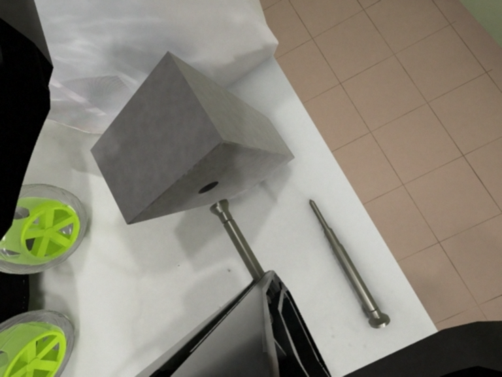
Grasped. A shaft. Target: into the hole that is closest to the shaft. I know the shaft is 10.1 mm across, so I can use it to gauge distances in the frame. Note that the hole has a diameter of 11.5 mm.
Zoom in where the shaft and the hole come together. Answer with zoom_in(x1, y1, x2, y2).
zoom_in(150, 160, 270, 280)
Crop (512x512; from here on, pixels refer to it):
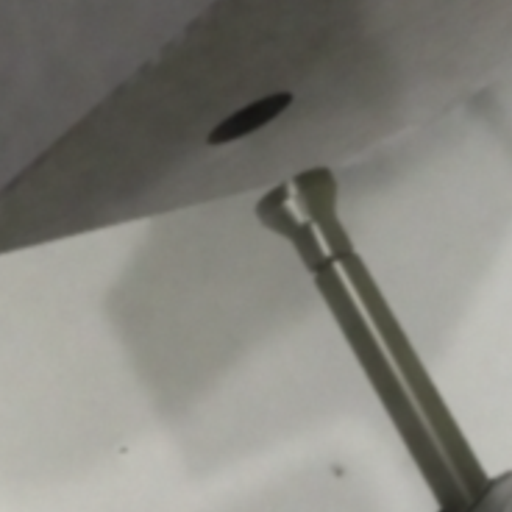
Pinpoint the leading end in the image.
x=290, y=188
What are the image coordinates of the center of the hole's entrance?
x=250, y=119
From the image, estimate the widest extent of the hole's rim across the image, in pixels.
97
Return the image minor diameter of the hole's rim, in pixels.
25
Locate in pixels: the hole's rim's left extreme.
x=207, y=143
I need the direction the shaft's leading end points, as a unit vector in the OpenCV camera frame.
[-0.52, -0.81, 0.28]
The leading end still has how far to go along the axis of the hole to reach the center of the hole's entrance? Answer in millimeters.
9.7 mm
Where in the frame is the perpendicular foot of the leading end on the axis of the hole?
x=290, y=188
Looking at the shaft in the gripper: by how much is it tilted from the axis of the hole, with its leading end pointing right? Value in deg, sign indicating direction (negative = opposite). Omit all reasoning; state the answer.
0
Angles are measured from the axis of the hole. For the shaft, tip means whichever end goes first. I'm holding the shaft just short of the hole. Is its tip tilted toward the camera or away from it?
Away from the camera.
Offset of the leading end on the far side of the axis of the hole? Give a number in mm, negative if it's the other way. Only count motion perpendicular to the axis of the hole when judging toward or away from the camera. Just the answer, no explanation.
+0.1
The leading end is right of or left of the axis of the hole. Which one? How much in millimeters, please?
0.0 mm
